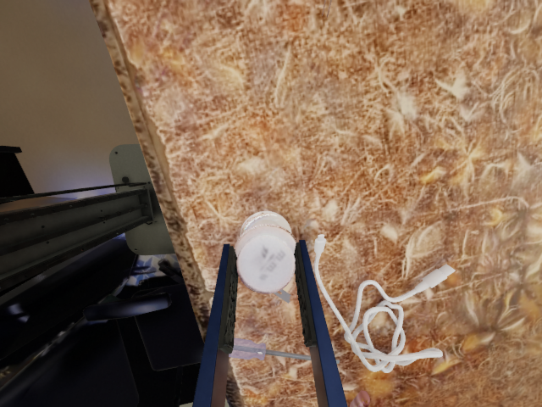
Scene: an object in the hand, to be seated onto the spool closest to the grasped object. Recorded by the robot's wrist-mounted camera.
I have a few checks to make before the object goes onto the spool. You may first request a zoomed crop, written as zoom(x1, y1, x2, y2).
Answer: zoom(170, 190, 310, 330)
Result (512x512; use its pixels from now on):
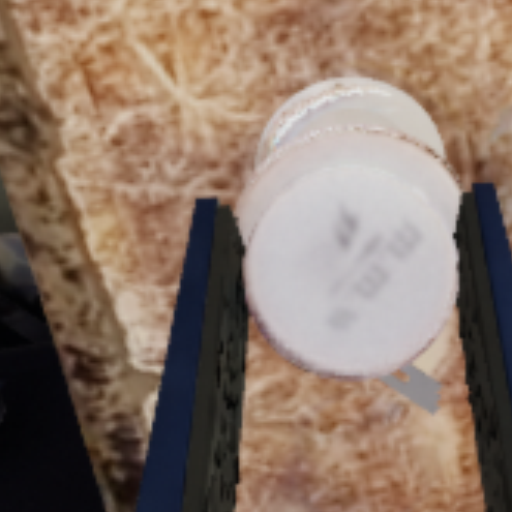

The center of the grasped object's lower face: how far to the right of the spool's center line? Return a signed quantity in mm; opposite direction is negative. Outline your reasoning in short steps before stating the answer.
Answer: Leading end at (351, 257), spool at (354, 243)
Gap along the axis ≈ 10.2 mm
Pushed straight on, it lands at (350, 233)
Its miss has a component of 3.2 px to the left
Scale that way ≈ 4.74 px/mm
Offset = 3.2 / 4.74 = 0.7 mm
So: -0.7

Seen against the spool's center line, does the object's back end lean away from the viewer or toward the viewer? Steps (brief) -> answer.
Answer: Leading end at (351, 257)
10 mm back along its center line: (351, 275)
If it were straight, that would be at (353, 285)
The difference has a component of 9.0 px toward the viewer
At about 5.04 px/mm, that's 9.0 / 5.04 = 1.8 mm
Its back end leans asin(1.8 / 10) = 10° that way, so its leading end points away from the viewer
So: Toward
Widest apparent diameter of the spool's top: 247 px
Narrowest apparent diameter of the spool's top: 227 px
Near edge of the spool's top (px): (349, 124)
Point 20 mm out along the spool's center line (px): (357, 296)
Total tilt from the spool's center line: 10°
